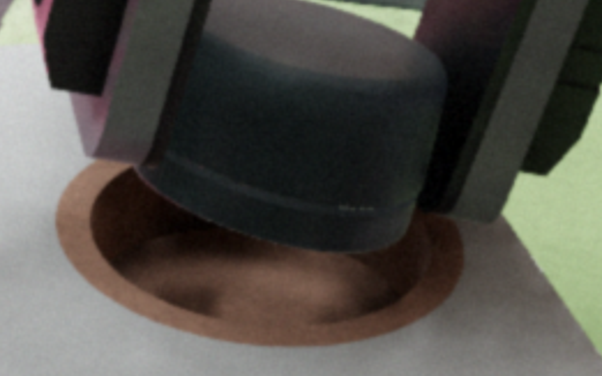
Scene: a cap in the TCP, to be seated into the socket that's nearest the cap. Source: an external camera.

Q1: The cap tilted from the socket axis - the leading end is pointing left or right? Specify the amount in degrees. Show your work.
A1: Leading end at x=268, y=195
10 mm back along its center line: x=291, y=105
If it were straight, that would be at x=278, y=110
The difference has a component of 12.5 px right
At about 9.96 px/mm, that's 12.5 / 9.96 = 1.3 mm
Its tail end leans asin(1.3 / 10) = 7° that way, so its leading end points left
Final answer: Left, 7°
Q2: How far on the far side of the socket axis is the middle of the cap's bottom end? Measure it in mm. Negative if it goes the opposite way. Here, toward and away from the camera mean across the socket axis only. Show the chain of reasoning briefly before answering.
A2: Leading end at x=268, y=195, socket at x=260, y=230
Gap along the axis ≈ 3.9 mm
Pushed straight in, it lands at x=264, y=228
Its miss has a component of 2.6 px to the far side
Scale that way ≈ 5.02 px/mm
Offset = 2.6 / 5.02 = 0.5 mm
Final answer: 0.5
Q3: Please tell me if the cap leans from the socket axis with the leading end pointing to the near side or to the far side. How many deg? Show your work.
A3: If it were straight, the cap would be seen about 60° from end-on
It's seen about 71° from end-on
Its tail end leans 71 - 60 = 11° to the far side, so its leading end points to the near side
Final answer: Near side, 11°
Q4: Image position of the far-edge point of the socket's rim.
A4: x=271, y=147
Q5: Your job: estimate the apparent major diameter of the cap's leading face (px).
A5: 286 px
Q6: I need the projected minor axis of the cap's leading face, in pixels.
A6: 93 px
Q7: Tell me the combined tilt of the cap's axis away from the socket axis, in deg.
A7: 13°
